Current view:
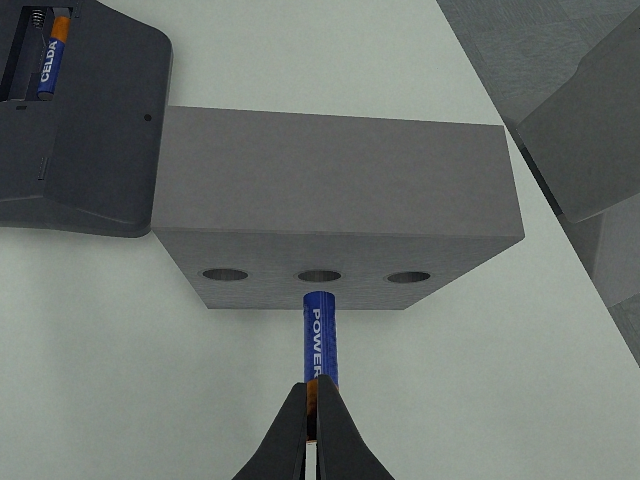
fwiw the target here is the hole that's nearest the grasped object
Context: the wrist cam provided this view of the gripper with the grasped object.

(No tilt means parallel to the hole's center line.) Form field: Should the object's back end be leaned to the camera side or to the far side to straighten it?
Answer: The back end should be leaned 11.3° to the far side.
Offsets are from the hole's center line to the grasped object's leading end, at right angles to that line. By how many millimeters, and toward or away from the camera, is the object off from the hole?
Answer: 3.5 mm toward the camera.
